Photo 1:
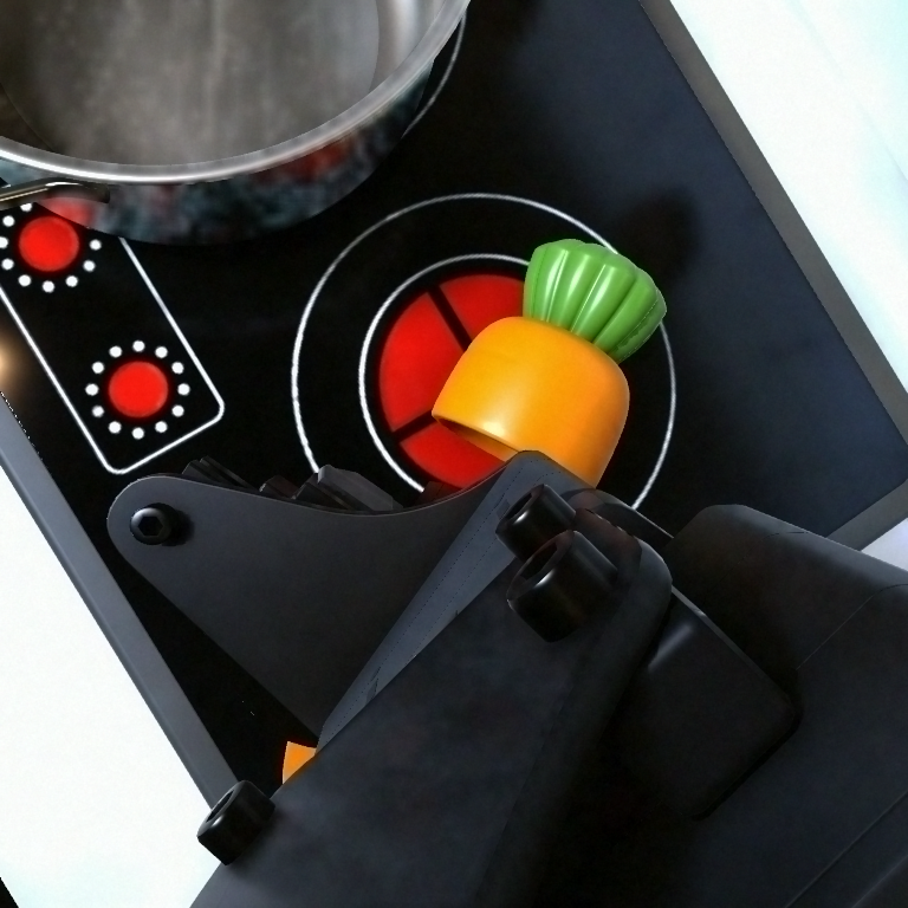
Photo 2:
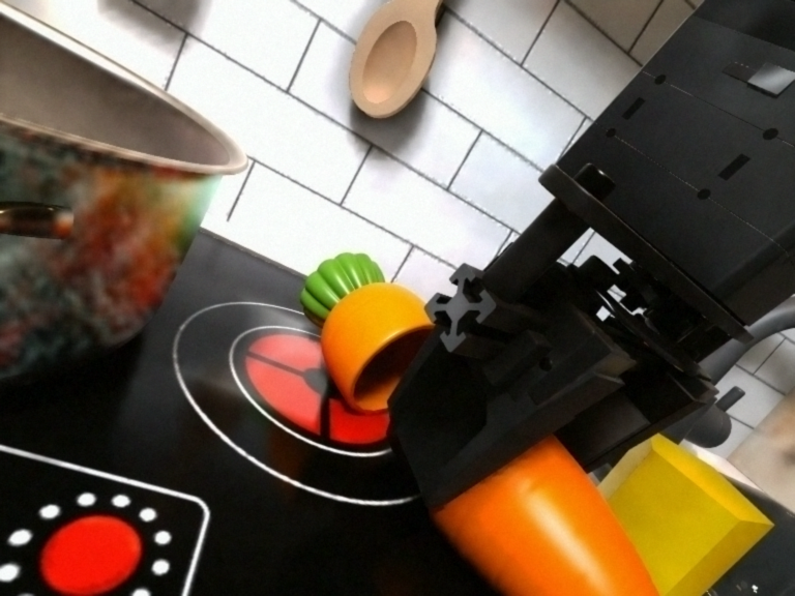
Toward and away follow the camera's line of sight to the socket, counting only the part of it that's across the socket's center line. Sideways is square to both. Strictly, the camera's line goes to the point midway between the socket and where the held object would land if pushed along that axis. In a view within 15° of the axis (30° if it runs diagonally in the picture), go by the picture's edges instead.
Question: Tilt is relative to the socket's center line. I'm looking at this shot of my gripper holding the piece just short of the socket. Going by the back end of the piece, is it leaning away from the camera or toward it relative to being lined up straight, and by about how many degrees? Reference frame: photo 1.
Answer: Toward the camera, 10°
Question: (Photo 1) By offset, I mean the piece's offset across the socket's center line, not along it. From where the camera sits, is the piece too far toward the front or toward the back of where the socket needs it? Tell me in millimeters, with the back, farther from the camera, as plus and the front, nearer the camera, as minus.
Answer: +3 mm
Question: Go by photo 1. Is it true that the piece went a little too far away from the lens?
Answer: Yes
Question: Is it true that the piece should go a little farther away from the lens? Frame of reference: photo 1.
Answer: No
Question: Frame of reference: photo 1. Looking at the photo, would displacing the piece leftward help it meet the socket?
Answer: Yes
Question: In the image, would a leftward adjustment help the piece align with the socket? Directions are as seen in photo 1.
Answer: Yes
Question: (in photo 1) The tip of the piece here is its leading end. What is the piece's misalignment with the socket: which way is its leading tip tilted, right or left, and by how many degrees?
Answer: Right, 5 degrees
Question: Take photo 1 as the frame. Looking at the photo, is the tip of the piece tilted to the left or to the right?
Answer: To the right.
